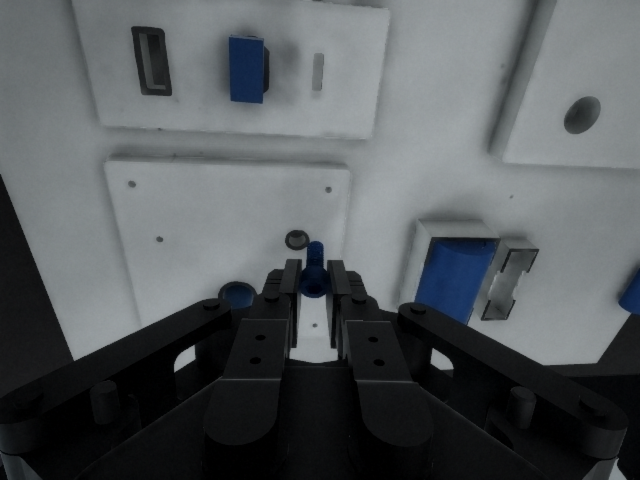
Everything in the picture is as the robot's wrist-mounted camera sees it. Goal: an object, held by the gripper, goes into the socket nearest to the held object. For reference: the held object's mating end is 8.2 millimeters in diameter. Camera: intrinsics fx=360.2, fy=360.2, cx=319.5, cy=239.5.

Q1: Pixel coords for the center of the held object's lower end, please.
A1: (315, 246)
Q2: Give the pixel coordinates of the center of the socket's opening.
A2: (297, 240)
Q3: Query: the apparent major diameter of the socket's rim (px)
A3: 17
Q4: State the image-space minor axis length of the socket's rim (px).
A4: 14
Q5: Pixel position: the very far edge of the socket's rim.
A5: (298, 247)
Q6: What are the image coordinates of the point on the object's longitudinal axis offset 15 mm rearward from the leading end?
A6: (314, 267)
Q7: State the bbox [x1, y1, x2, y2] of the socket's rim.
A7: [288, 233, 305, 247]
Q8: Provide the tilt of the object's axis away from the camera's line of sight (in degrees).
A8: 39.7
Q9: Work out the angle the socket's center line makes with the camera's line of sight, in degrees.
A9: 31.5
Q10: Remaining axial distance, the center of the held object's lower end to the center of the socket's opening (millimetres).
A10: 11.3 mm
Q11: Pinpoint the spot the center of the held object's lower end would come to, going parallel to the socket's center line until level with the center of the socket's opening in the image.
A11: (313, 235)
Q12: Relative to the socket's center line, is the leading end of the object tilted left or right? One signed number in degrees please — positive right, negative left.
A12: +8.1
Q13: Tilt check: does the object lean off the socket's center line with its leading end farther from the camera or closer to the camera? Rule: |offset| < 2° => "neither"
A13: closer
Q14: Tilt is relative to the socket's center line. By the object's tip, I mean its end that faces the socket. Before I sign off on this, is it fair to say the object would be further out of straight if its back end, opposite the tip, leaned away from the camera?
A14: Yes
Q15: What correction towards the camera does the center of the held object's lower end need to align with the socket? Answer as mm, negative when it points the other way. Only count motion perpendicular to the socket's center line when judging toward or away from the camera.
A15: -1.7
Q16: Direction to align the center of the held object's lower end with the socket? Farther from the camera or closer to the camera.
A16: farther
